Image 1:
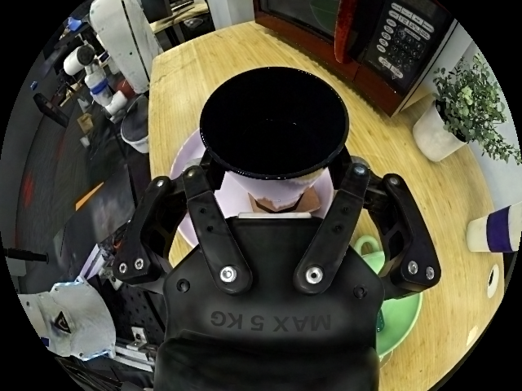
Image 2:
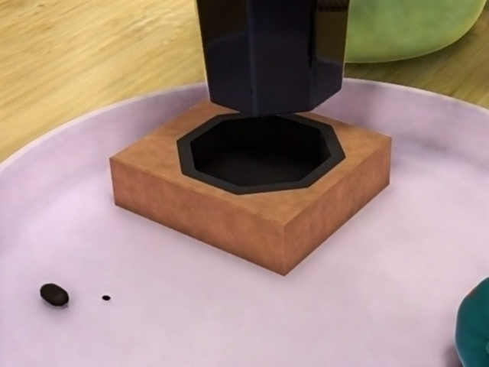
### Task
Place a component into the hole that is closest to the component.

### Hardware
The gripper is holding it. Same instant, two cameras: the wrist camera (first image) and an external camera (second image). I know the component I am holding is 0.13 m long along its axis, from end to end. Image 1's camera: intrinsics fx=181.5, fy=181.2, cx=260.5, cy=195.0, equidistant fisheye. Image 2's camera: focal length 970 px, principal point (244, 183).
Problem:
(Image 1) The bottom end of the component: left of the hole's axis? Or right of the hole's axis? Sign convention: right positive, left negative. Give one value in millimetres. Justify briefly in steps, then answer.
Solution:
Lower end at (277, 188), hole at (277, 189)
Gap along the axis ≈ 26.4 mm
Pushed straight in, it lands at (277, 194)
Its miss has a component of 0.3 px left
Scale that way ≈ 0.77 px/mm
Offset = 0.3 / 0.77 = 0.4 mm
So: -0.4

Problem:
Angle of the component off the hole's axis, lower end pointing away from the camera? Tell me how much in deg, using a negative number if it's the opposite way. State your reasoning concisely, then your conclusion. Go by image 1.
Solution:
If it were straight, the component would be seen about 17° from end-on
It's seen about 18° from end-on
Its top leans 18 - 17 = 1° farther from the camera, so its lower end points closer to the camera
So: -1

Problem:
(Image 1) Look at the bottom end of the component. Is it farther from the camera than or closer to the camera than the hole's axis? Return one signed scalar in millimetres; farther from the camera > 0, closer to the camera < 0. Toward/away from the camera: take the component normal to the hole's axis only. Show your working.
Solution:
Image 1: lower end at (277, 188), hole at (277, 189)
Image 2: lower end at (272, 84), hole at (259, 148)
Let g be the gap along the axis, d the offset away from image 1's camera, and s the offset to the right in image 1
s ≈ -0.4 mm
In image 1 it looks 1.3 mm out along the axis: 0.29 g + 0.96 d = 1.3
In image 2 it looks 24.8 mm out along the axis: 0.87 g - 0.3 d + 0.4 s = 24.8
Solving: g = 26.4 mm, d = -6.6 mm
So: -6.6

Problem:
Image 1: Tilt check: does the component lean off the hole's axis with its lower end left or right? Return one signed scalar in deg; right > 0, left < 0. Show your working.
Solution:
Lower end at (277, 188)
50 mm back along its center line: (276, 171)
If it were straight, that would be at (276, 171)
The difference has a component of 0.2 px left
At about 1.13 px/mm, that's 0.2 / 1.13 = 0.2 mm
Its top leans asin(0.2 / 50) = 0° that way
So: 0
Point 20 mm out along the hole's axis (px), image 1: (277, 184)
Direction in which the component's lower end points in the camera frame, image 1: [0.10, 0.27, 0.96]
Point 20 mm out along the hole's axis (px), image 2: (258, 104)
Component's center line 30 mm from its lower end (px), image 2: (270, 12)
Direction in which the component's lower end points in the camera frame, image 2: [0.04, 0.84, 0.54]
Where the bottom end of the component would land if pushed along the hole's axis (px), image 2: (273, 143)

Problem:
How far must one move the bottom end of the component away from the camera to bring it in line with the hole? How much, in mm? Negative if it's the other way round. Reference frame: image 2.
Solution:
-3.7

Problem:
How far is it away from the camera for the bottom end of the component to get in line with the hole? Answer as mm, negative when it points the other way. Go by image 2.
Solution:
-3.7
